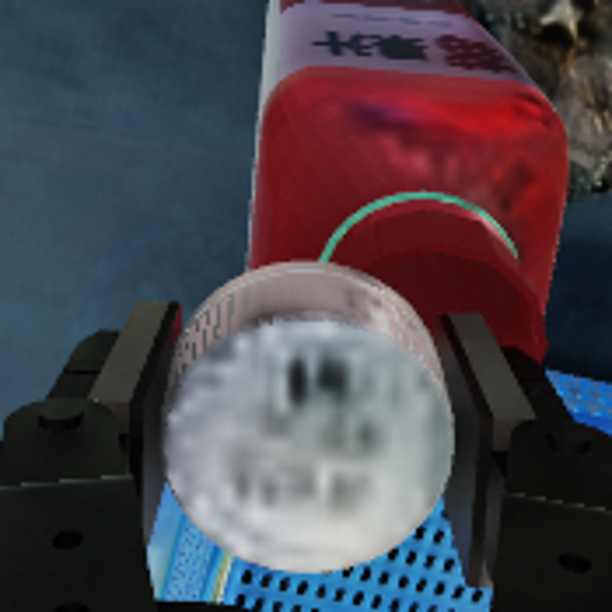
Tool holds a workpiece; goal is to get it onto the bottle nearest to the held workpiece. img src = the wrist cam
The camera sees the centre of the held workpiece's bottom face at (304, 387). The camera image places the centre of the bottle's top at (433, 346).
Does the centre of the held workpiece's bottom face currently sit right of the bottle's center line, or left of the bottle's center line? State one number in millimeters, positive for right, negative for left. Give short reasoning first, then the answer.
Leading end at (304, 387), bottle at (433, 346)
Gap along the axis ≈ 5.8 mm
Pushed straight on, it lands at (304, 366)
Its miss has a component of 131.1 px left
Scale that way ≈ 6.58 px/mm
Offset = 131.1 / 6.58 = 19.9 mm
Answer: -19.9

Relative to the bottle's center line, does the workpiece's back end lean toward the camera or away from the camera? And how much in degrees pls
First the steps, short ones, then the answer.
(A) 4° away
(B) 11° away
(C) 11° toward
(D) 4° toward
Leading end at (304, 387)
10 mm back along its center line: (305, 424)
If it were straight, that would be at (306, 428)
The difference has a component of 4.1 px toward the camera
At about 6.22 px/mm, that's 4.1 / 6.22 = 0.7 mm
Its back end leans asin(0.7 / 10) = 4° that way, so its leading end points away from the camera
Answer: D

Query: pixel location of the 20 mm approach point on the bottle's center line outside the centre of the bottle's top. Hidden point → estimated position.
(455, 424)

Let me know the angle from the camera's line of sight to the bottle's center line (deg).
32°

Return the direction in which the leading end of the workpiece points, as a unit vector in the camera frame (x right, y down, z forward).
[0.02, -0.26, 0.97]

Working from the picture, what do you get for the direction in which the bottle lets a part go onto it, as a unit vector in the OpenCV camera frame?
[0.01, -0.32, 0.95]
